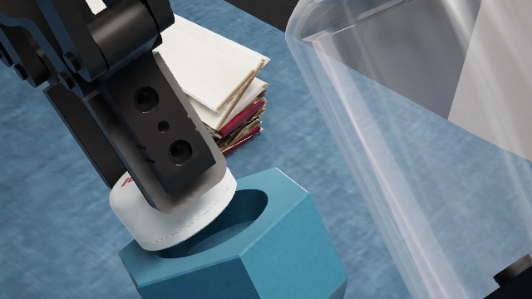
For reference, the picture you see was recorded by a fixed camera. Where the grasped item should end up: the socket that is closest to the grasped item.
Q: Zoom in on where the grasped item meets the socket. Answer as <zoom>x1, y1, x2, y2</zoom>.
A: <zoom>100, 69, 330, 299</zoom>
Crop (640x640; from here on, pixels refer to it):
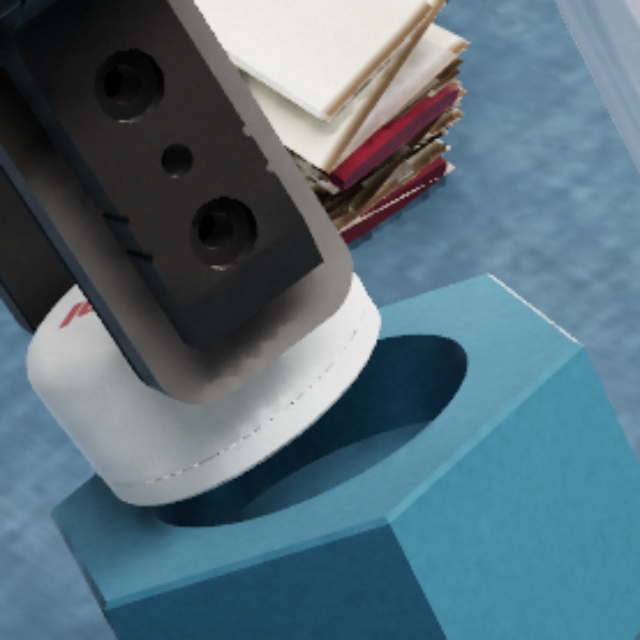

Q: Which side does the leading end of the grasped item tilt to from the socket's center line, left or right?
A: Right

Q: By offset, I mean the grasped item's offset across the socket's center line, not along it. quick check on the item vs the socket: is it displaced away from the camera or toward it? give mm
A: away from the camera, 5 mm

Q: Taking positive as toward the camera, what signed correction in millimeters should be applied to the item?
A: +5 mm

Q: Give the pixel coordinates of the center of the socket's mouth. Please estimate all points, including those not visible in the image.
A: (306, 428)

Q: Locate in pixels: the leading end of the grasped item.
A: (248, 406)

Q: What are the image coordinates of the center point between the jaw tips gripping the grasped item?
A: (160, 267)

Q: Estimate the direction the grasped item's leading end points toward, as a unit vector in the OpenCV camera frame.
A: [0.53, 0.79, 0.32]

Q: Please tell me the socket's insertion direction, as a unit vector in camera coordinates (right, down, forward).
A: [0.40, 0.86, 0.32]

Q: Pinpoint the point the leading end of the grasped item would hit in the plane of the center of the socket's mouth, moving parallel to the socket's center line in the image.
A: (261, 431)

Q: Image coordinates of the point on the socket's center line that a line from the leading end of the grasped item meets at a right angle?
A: (293, 402)

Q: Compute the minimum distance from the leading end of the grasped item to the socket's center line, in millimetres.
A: 6
